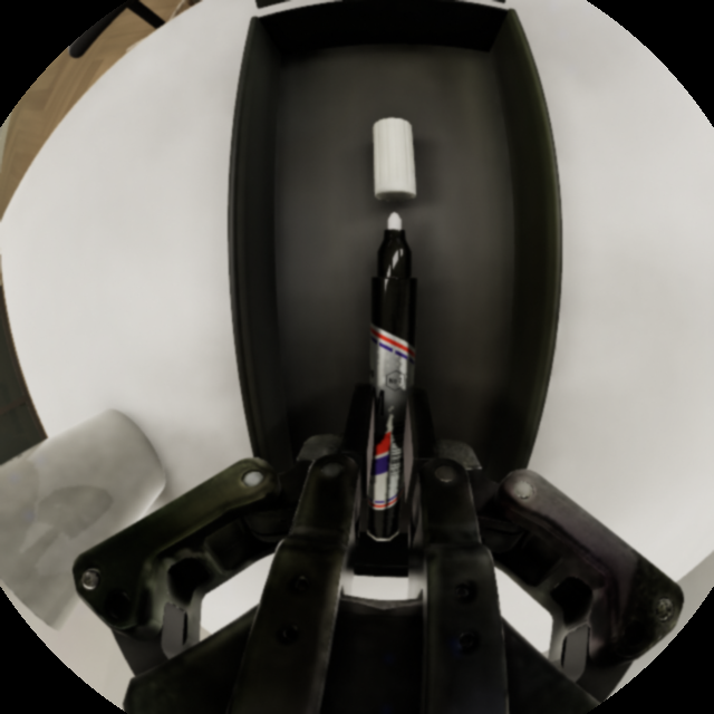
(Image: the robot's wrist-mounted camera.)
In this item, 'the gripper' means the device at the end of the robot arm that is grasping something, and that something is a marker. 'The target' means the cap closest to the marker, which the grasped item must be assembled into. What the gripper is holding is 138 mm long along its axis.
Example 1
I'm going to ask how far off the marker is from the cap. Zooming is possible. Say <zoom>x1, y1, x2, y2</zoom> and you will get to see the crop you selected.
<zoom>320, 180, 460, 320</zoom>
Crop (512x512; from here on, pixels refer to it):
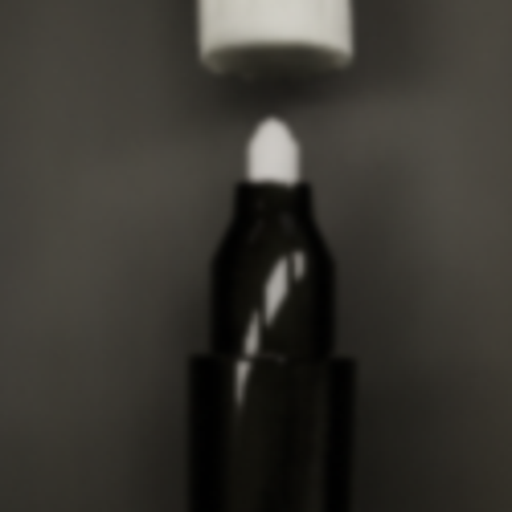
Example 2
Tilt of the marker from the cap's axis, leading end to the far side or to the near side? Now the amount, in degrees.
1° to the near side
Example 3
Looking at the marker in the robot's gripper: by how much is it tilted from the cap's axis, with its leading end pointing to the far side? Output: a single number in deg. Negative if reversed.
-1
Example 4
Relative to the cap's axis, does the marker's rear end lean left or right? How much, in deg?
1° left
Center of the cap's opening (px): (276, 62)
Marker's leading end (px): (272, 119)
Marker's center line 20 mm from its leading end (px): (272, 342)
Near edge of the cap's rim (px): (275, 45)
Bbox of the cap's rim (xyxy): [212, 45, 340, 77]
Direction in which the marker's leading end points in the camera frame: [-0.01, -0.95, -0.30]
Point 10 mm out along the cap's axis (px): (279, 166)
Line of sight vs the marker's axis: 79°
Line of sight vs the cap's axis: 75°
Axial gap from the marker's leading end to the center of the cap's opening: 6.3 mm
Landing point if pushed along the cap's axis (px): (270, 52)
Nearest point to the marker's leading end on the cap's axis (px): (278, 127)
